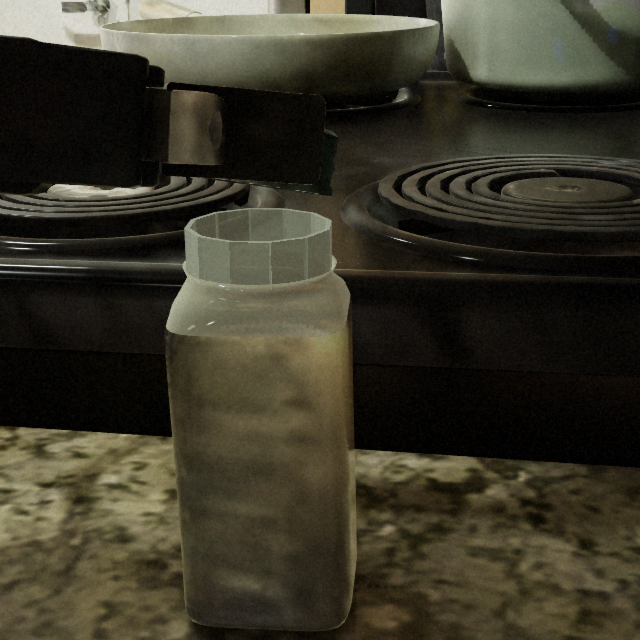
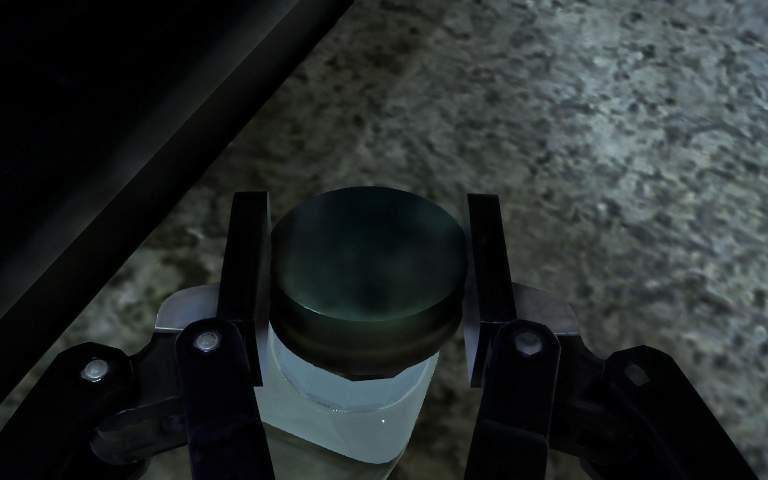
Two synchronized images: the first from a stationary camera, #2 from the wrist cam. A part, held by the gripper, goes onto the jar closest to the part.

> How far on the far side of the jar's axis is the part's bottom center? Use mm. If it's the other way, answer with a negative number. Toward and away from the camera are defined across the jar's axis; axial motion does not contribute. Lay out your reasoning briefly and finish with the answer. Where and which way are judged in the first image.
The first image: bottom at [246, 184], jar at [258, 224]
The second image: bottom at [366, 298], jar at [358, 313]
Let g be the gap along the axis, d the offset away from the first image's camera, and s the offset to the right in the first image
s ≈ -3.0 mm
In the first image it looks 10.4 mm out along the axis: 0.97 g + 0.24 d = 10.4
In the second image it looks 0.5 mm across the axis (right is positive): -1.0 d - 0.05 s = 0.5
Solving: g = 10.8 mm, d = -0.4 mm
=> -0.4

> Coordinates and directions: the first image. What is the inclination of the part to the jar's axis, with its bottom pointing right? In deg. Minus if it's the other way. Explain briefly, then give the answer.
Bottom at [246, 184]
10 mm back along its center line: [251, 145]
If it were straight, that would be at [245, 146]
The difference has a component of 6.5 px right
At about 3.87 px/mm, that's 6.5 / 3.87 = 1.7 mm
Its top leans asin(1.7 / 10) = 10° that way, so its bottom points left
=> -10

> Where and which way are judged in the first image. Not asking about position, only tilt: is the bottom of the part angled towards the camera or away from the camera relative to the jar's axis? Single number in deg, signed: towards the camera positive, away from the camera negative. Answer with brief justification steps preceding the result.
Bottom at [246, 184]
10 mm back along its center line: [251, 145]
If it were straight, that would be at [245, 146]
The difference has a component of 1.3 px away from the camera
At about 0.65 px/mm, that's 1.3 / 0.65 = 2.0 mm
Its top leans asin(2.0 / 10) = 12° that way, so its bottom points towards the camera
=> +12

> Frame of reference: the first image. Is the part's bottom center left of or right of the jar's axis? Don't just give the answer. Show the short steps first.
Bottom at [246, 184], jar at [258, 224]
Gap along the axis ≈ 10.8 mm
Pushed straight on, it lands at [247, 224]
Its miss has a component of 11.3 px left
Scale that way ≈ 3.79 px/mm
Offset = 11.3 / 3.79 = 3.0 mm
=> left
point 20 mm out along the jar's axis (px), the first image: [256, 148]
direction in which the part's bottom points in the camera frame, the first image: [-0.15, 0.98, 0.11]
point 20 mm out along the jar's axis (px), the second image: [374, 264]
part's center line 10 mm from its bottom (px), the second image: [366, 265]
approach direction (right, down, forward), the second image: [-0.20, 0.61, 0.77]
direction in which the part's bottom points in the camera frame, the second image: [-0.02, 0.76, 0.64]
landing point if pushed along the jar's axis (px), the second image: [357, 324]
